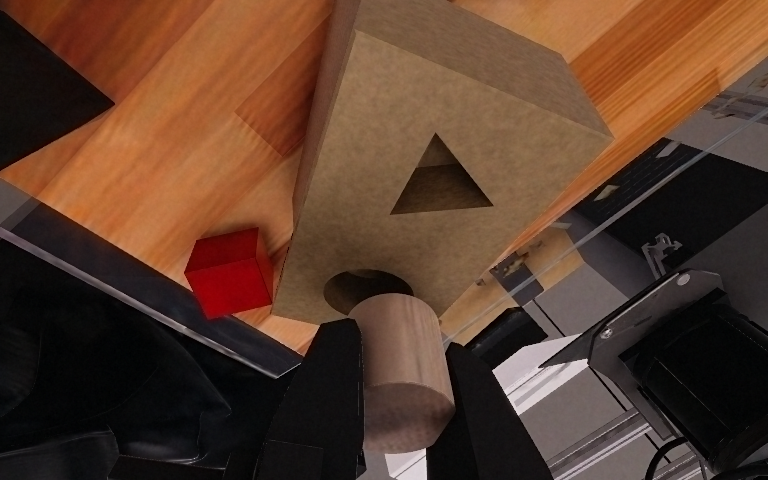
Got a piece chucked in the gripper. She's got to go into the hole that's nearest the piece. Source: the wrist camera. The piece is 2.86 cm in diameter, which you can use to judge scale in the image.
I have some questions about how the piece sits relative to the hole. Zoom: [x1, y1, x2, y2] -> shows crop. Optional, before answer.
[250, 190, 540, 480]
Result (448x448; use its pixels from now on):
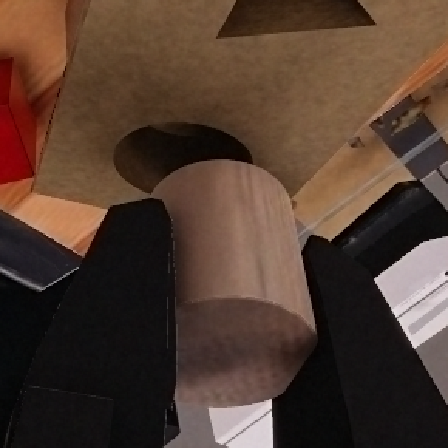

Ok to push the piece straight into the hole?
No. Swing the piece's back end 3° to the left and 16° away from the viewer, pivoting on its leading end. Move the piece 0.8 cm to the left and 0.1 cm away from the viewer. Then guide it straight in.

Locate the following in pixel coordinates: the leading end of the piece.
[218, 214]

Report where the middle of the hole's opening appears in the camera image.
[183, 165]

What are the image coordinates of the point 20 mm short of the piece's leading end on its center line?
[223, 301]

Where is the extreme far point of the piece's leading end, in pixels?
[215, 264]

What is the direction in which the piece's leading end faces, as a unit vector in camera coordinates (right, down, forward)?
[-0.02, -0.53, 0.85]

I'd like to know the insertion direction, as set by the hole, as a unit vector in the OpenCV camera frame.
[0.05, -0.74, 0.67]

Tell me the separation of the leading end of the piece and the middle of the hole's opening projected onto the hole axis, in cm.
1.1

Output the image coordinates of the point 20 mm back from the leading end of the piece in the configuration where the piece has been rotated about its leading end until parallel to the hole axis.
[214, 318]

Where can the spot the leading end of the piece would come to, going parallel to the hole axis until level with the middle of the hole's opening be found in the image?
[220, 165]

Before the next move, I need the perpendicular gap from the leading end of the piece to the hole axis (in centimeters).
0.8
